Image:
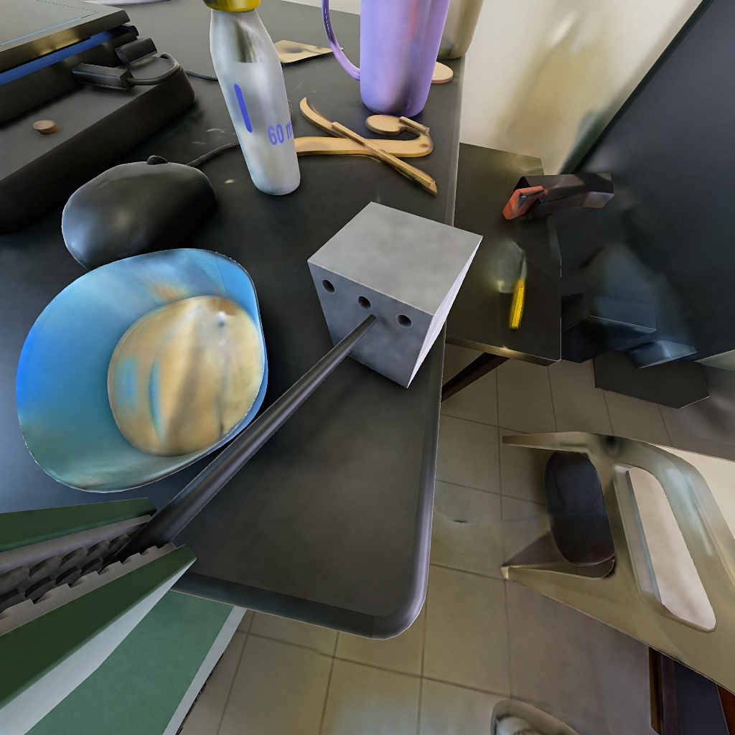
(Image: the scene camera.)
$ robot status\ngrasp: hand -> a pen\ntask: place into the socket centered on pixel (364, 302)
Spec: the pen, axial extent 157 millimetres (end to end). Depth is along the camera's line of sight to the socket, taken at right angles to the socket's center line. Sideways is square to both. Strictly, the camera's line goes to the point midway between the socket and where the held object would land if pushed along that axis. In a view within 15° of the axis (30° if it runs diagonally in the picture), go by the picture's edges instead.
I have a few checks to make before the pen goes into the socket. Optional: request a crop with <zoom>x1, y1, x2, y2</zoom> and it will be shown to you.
<zoom>310, 270, 410, 370</zoom>
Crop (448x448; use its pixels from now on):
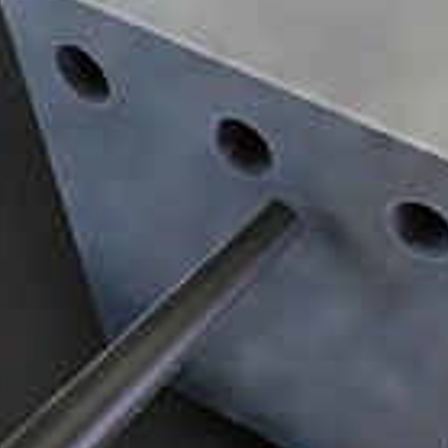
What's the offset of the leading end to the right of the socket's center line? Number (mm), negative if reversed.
6
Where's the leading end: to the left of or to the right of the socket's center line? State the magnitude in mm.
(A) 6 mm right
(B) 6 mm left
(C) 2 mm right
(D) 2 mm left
A
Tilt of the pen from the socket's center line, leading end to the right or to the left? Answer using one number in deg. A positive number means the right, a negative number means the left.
7
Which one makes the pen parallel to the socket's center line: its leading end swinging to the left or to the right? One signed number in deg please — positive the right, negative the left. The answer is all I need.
-7
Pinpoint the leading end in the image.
(291, 211)
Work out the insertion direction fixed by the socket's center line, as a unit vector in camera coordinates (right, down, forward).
[0.53, -0.76, 0.37]
